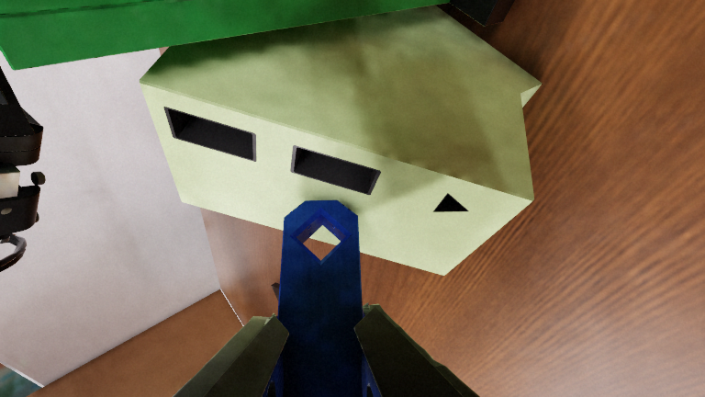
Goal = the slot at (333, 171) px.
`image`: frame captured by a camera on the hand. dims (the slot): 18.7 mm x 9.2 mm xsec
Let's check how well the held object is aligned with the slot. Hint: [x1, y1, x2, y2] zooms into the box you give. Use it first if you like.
[120, 17, 500, 397]
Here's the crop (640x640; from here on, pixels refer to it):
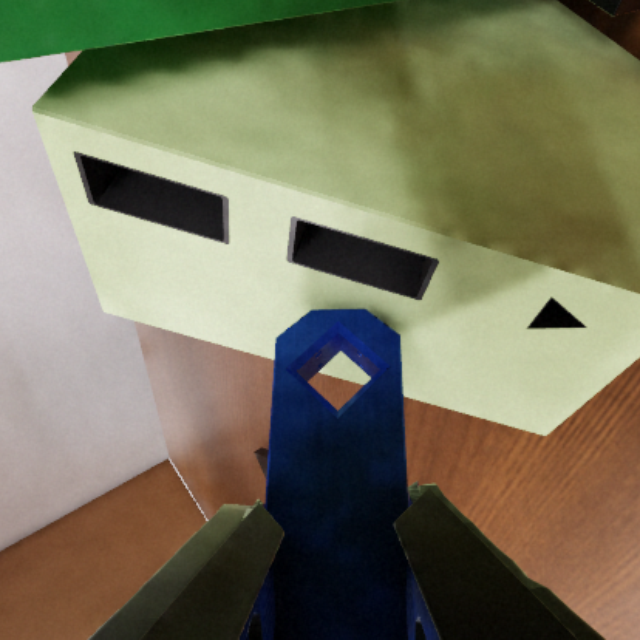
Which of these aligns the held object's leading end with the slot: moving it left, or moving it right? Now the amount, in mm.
0 mm
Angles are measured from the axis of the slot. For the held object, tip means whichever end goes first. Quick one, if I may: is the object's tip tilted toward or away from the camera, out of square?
Toward
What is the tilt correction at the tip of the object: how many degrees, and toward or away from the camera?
4° away from the camera
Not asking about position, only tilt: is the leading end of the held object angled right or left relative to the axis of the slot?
left
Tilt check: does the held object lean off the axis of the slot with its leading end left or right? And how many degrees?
left, 14 degrees
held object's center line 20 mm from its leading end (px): (339,450)
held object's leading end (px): (339,321)
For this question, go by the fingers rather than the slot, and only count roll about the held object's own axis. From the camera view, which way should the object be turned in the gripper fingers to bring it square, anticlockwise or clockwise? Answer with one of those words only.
clockwise
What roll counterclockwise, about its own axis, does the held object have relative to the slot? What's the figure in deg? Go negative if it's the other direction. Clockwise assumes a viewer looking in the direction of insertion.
+10
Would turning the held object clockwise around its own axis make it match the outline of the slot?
yes
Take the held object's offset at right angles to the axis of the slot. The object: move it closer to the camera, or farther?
Closer
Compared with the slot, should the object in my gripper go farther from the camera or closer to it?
It should go closer to the camera.
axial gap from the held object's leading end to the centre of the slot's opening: 2 mm
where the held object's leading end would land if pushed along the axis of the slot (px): (343,309)
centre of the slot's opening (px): (359,260)
